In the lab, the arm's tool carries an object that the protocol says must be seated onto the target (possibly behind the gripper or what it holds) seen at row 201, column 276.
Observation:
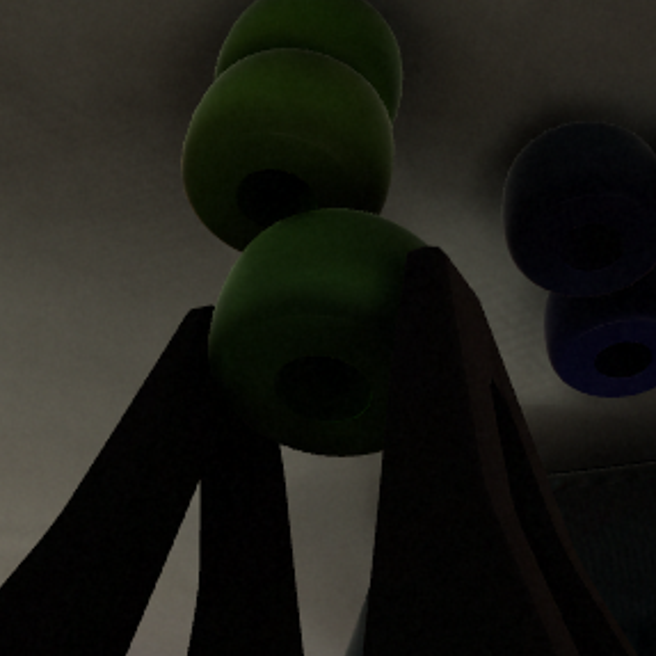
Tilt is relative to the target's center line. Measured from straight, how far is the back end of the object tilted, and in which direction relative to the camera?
7°, toward the camera

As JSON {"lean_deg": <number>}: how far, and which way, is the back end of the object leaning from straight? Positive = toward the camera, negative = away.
{"lean_deg": 7}

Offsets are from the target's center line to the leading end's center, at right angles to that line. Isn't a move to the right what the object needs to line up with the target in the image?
No

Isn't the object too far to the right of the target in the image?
Yes

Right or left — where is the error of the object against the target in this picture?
Right

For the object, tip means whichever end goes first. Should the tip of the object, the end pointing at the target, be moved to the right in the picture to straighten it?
No

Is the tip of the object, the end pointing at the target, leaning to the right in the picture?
Yes

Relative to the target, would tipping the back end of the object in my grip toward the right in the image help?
Yes

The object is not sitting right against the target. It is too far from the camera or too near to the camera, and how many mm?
Too far from the camera, by 3.6 mm.
